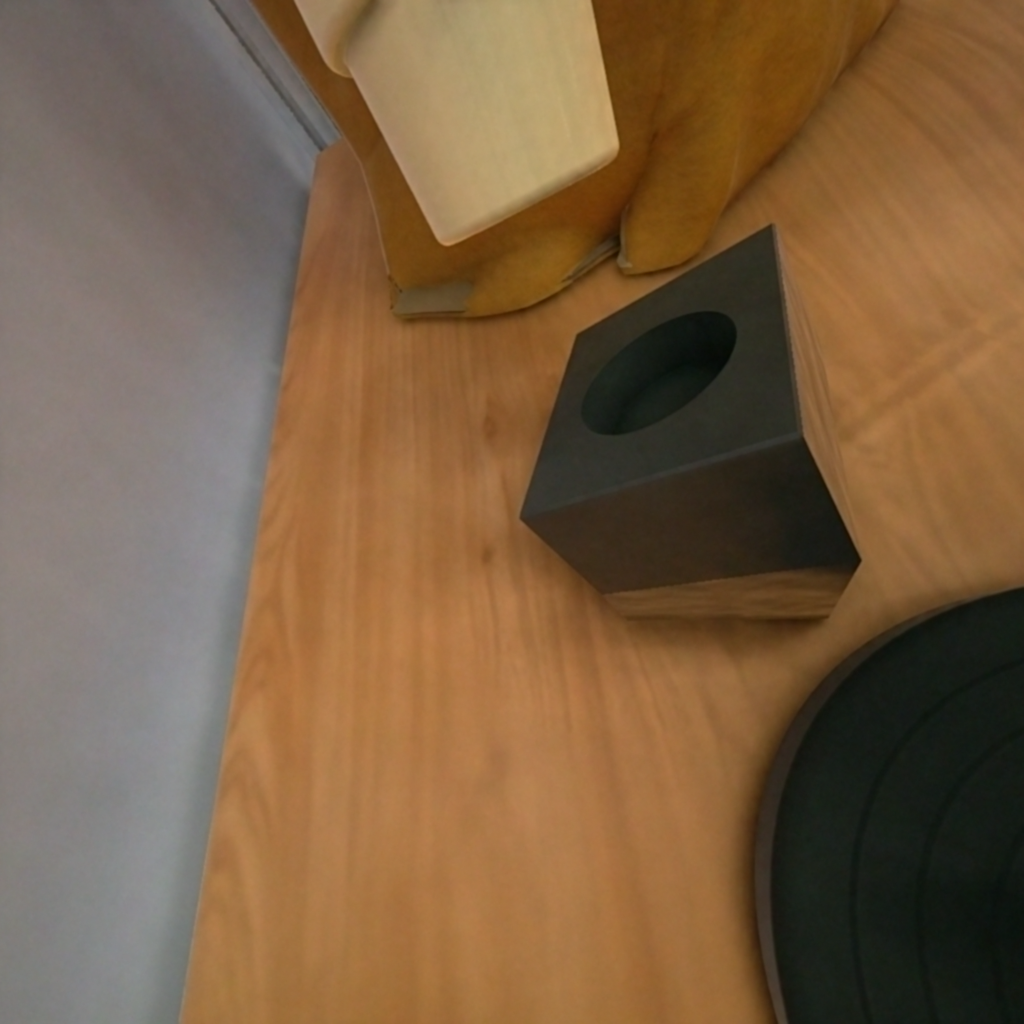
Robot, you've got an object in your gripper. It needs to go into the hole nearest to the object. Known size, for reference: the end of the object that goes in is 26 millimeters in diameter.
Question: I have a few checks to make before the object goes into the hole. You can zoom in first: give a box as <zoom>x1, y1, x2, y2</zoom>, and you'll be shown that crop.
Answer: <zoom>180, 0, 810, 630</zoom>
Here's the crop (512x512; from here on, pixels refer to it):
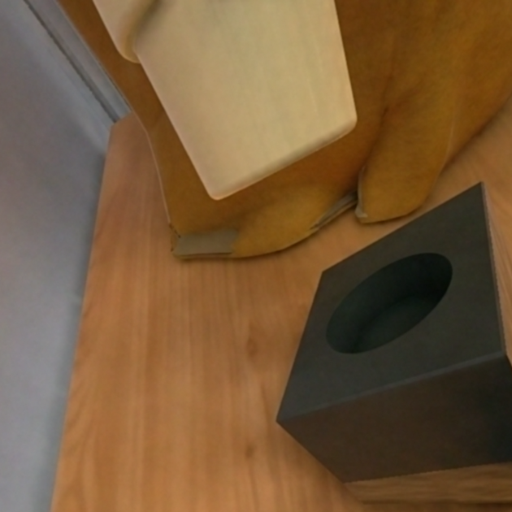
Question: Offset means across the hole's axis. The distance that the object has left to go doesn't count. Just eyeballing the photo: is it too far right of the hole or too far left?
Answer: It's too far left.
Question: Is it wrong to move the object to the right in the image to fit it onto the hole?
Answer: No
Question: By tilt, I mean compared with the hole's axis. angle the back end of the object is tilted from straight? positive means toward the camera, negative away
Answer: -6.7°
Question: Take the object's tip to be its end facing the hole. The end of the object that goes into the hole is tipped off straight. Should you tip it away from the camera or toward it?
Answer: away
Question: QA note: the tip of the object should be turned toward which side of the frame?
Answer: Right
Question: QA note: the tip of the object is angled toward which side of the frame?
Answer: Left
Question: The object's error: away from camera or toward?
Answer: Toward the camera.
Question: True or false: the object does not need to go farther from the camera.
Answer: False
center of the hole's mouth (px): x=382, y=302
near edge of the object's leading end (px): x=285, y=167
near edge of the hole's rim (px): x=404, y=333
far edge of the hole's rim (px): x=366, y=278
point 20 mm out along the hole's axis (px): x=329, y=220
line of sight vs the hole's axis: 60.7 deg
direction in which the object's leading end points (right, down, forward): [0.40, 0.76, 0.51]
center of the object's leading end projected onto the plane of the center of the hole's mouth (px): x=378, y=309
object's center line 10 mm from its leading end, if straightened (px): x=240, y=104
